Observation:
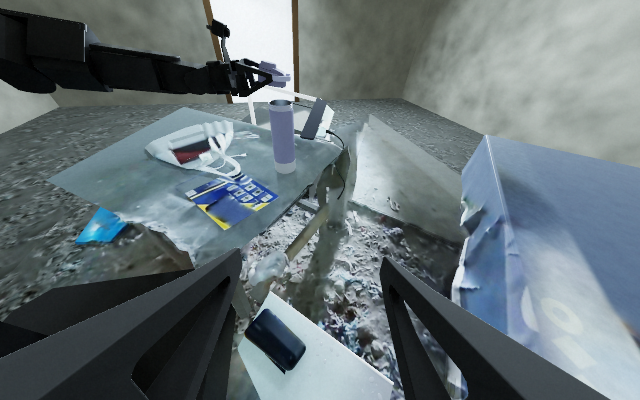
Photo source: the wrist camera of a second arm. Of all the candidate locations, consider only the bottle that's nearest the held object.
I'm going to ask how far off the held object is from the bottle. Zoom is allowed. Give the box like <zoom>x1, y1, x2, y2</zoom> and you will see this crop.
<zoom>210, 30, 310, 130</zoom>
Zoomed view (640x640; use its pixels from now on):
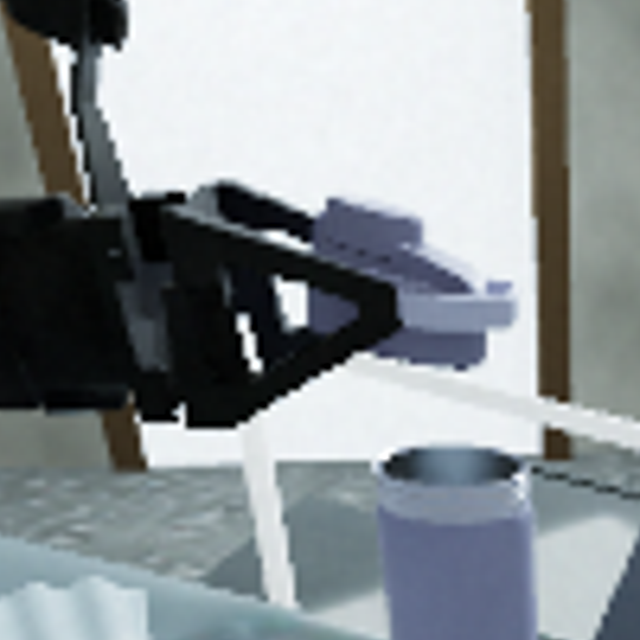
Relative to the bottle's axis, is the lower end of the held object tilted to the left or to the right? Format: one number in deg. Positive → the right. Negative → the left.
-10
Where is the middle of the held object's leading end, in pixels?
(397, 343)
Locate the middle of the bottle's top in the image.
(451, 463)
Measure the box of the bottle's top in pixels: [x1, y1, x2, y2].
[373, 443, 528, 486]
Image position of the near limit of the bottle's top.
(454, 487)
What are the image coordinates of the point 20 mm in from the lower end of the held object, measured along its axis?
(401, 286)
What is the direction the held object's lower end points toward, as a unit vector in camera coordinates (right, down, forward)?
[-0.23, 0.75, 0.62]
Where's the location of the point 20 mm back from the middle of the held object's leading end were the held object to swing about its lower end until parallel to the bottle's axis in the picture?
(392, 284)
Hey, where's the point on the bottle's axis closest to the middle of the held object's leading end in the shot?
(443, 351)
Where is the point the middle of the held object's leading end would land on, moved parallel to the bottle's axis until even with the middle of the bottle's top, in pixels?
(408, 455)
